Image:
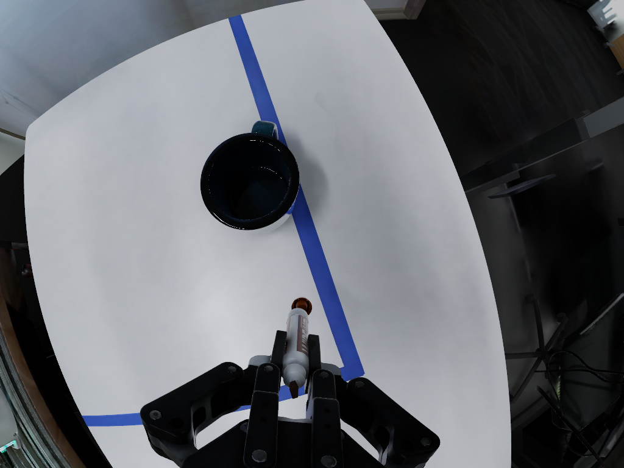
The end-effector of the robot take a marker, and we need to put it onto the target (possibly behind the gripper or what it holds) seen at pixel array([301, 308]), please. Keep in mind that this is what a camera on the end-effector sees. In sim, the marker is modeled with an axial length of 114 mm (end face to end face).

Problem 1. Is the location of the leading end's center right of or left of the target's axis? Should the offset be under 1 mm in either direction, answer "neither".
Left
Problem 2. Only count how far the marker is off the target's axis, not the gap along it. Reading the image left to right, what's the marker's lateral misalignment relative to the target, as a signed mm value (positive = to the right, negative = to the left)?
-3.6 mm
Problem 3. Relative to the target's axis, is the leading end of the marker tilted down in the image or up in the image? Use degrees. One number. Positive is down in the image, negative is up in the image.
-8
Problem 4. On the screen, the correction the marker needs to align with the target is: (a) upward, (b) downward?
(a) upward
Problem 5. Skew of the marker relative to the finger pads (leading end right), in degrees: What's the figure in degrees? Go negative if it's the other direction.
1
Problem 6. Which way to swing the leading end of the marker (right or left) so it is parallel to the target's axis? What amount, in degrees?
Left, 2°
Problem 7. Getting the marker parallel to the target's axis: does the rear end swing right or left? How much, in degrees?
Right, 2°
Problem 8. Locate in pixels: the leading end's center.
(297, 317)
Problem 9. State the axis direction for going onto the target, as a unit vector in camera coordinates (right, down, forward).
[-0.05, 0.08, 1.00]
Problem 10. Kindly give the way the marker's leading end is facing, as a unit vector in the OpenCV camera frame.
[-0.03, -0.06, 1.00]
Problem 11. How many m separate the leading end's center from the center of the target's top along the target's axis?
Can't tell exactly when looking along the axis: roughly 0.0000 to 0.0240 m. A look from the side would help.
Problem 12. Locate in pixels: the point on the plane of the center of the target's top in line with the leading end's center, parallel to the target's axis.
(297, 316)
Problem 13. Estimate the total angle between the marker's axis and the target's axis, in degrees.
8°
